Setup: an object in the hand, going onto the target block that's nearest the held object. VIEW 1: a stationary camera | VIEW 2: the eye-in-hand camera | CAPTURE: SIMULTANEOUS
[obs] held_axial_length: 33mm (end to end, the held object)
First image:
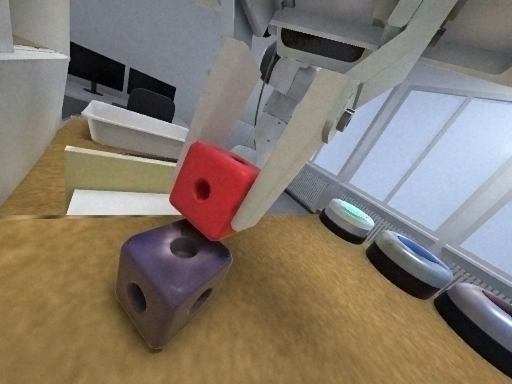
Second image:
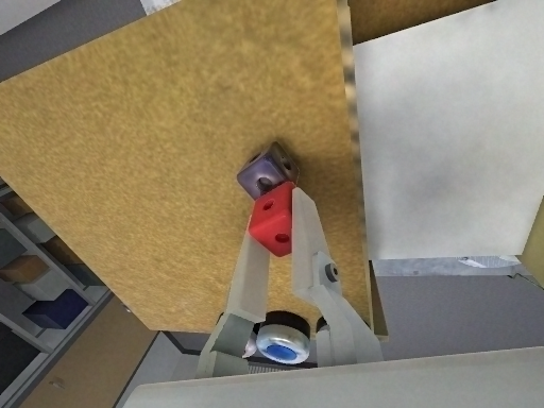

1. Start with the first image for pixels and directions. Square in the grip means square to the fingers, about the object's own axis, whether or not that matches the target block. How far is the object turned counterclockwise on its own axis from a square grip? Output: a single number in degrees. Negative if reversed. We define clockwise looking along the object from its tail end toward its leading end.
-2
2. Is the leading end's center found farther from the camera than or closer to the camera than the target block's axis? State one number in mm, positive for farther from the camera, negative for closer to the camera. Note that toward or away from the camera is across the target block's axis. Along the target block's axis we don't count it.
19.4
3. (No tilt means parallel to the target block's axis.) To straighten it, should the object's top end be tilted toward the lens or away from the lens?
Toward the lens, 7 degrees.
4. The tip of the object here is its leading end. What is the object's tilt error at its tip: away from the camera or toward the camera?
The tip is off by 7° toward the camera.
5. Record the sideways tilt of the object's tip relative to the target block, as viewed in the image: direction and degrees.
Left, 5°
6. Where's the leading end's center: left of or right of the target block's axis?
Right
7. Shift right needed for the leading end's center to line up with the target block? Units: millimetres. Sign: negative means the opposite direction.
-6.4
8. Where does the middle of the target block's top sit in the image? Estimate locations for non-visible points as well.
(185, 246)
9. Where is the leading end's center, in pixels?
(211, 217)
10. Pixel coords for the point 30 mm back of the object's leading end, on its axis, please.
(236, 166)
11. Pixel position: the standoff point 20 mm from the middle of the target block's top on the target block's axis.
(198, 208)
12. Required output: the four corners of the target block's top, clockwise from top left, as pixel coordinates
(121, 237), (191, 214), (236, 253), (175, 301)
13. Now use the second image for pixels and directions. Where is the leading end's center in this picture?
(285, 203)
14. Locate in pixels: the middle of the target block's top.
(264, 185)
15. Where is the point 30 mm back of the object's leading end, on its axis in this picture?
(282, 234)
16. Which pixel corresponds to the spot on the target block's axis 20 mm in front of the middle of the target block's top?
(257, 199)
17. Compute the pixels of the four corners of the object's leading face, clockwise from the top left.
(254, 199), (290, 178), (317, 208), (282, 225)
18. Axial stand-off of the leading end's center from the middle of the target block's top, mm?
4.7 mm
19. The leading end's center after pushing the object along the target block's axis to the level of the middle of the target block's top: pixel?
(286, 200)
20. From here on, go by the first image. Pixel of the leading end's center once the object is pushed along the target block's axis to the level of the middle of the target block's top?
(208, 223)
